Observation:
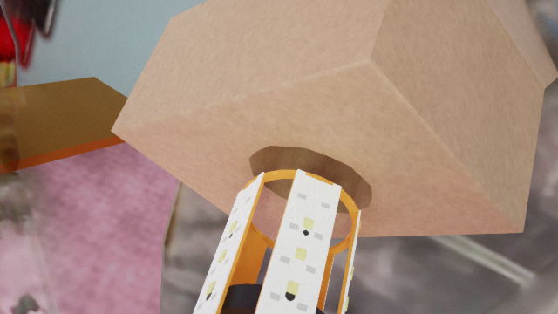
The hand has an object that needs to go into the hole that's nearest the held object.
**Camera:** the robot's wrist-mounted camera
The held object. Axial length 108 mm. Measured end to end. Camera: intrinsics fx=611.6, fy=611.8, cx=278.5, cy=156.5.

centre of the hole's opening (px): (309, 181)
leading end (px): (298, 214)
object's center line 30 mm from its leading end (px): (277, 293)
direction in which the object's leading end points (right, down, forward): [0.22, -0.67, 0.71]
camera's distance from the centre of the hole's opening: 20.0 cm
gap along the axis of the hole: 13.0 mm
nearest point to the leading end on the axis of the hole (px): (298, 216)
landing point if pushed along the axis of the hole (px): (310, 179)
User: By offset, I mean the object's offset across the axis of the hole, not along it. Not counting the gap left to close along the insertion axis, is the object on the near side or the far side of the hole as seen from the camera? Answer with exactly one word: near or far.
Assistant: near
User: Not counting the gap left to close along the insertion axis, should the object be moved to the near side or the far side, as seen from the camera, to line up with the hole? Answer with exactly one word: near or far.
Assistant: far
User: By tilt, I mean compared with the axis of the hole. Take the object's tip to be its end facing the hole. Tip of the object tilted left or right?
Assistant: Left
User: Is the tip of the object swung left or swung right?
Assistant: It's swung left.
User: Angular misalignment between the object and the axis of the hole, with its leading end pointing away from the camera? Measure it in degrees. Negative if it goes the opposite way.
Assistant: +18
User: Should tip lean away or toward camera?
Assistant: toward
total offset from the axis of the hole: 1.7 mm
